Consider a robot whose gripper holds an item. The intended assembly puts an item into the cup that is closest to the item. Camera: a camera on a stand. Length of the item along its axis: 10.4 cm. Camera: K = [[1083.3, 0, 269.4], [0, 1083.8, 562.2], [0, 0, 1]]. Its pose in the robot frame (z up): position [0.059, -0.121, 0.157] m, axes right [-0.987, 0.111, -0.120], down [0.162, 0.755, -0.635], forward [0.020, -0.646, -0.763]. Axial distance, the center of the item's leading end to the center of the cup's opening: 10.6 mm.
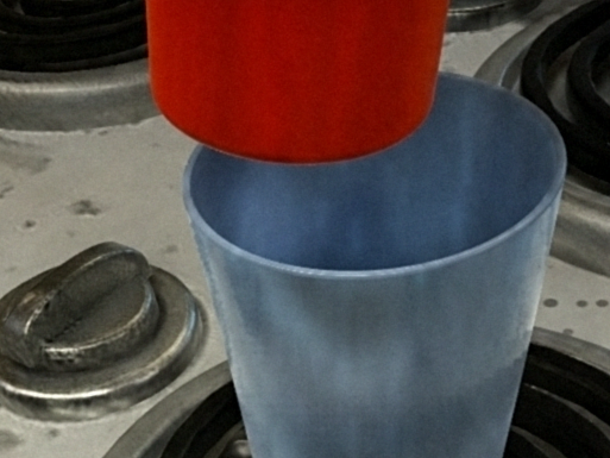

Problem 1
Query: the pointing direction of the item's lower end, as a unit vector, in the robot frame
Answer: [0.15, -0.01, -0.99]
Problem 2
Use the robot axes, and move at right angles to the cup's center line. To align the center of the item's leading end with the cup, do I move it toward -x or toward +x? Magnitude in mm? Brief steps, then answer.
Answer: Move to the right ≈ 9.1 mm, along [-0.99, 0.11, 0.00]
Move away from the viewer ≈ 1.8 mm, along [-0.11, -0.99, 0.00]
x: 9.1 × -0.99 + 1.8 × -0.11 = -9.2 mm
=> -x, 9.2 mm
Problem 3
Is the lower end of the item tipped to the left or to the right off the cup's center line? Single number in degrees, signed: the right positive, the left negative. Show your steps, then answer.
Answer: Lower end at [291, 97]
10 mm back along its center line: [296, 9]
If it were straight, that would be at [282, 10]
The difference has a component of 13.9 px to the right
At about 8.99 px/mm, that's 13.9 / 8.99 = 1.5 mm
Its back end leans asin(1.5 / 10) = 9° that way, so its lower end points to the left
=> -9
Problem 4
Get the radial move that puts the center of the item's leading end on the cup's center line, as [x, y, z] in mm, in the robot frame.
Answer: [-9.2, -0.8, 0.0]
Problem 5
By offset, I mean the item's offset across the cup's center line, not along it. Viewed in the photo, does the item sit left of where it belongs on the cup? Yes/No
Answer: Yes
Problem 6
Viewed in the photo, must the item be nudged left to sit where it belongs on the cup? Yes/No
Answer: No
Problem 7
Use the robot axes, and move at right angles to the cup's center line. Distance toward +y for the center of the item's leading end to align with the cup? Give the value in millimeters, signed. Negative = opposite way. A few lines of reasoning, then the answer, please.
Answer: Move to the right ≈ 9.1 mm, along [-0.99, 0.11, 0.00]
Move away from the viewer ≈ 1.8 mm, along [-0.11, -0.99, 0.00]
y: 9.1 × 0.11 + 1.8 × -0.99 = -0.8 mm
=> -0.8
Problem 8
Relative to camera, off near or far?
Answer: Near
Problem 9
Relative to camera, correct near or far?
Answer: Far
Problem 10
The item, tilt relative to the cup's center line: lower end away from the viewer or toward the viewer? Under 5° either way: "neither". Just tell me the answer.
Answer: neither
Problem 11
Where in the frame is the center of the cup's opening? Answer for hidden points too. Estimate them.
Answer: [371, 162]
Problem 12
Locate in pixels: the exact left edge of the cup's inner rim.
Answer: [191, 182]
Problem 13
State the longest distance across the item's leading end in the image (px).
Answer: 280 px
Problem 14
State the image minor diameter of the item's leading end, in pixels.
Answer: 136 px
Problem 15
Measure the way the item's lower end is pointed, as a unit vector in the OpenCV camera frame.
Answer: [-0.04, 0.64, 0.76]
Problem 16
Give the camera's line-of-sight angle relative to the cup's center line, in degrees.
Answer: 60°
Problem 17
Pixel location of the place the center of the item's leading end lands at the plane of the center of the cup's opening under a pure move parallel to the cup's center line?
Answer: [300, 178]
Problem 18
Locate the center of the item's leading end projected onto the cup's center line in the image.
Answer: [367, 80]
